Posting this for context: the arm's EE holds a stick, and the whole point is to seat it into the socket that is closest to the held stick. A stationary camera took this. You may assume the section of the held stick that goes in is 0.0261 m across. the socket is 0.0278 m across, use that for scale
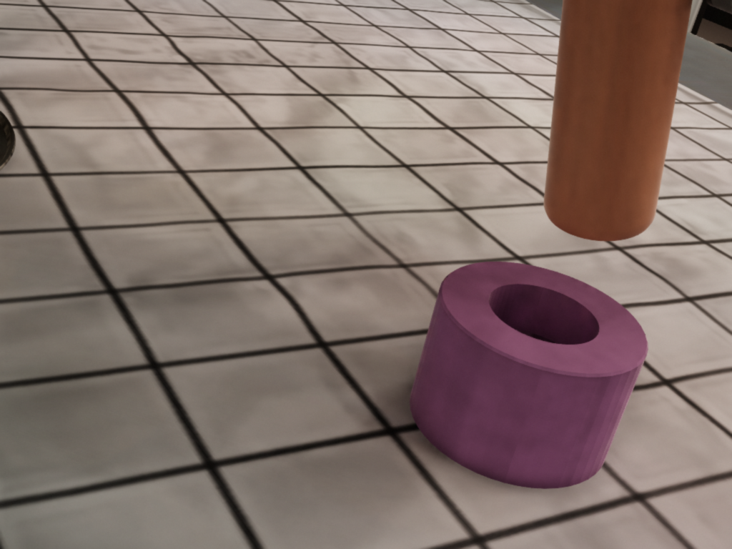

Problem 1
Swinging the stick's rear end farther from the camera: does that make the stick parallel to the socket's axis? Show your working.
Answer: If it were straight, the stick would be seen about 69° from end-on
It's seen about 58° from end-on
Its rear end leans 69 - 58 = 11° closer to the camera, so its leading end points farther from the camera
Answer: yes
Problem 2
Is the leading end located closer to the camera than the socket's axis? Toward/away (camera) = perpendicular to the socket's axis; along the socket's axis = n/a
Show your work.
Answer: Leading end at [598, 213], socket at [543, 312]
Gap along the axis ≈ 25.9 mm
Pushed straight in, it lands at [566, 306]
Its miss has a component of 13.1 px farther from the camera
Scale that way ≈ 1.79 px/mm
Offset = 13.1 / 1.79 = 7.3 mm
Answer: no
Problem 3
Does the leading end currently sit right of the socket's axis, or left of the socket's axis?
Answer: right
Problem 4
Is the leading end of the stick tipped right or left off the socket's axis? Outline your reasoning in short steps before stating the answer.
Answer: Leading end at [598, 213]
50 mm back along its center line: [626, 12]
If it were straight, that would be at [669, 6]
The difference has a component of 38.7 px left
At about 4.8 px/mm, that's 38.7 / 4.8 = 8.1 mm
Its rear end leans asin(8.1 / 50) = 9° that way, so its leading end points right
Answer: right
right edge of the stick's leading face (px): [653, 223]
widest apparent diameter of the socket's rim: 115 px
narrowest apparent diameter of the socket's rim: 51 px
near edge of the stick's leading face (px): [590, 243]
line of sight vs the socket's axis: 63°
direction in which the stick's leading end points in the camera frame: [0.02, 0.81, 0.59]
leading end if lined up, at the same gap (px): [575, 218]
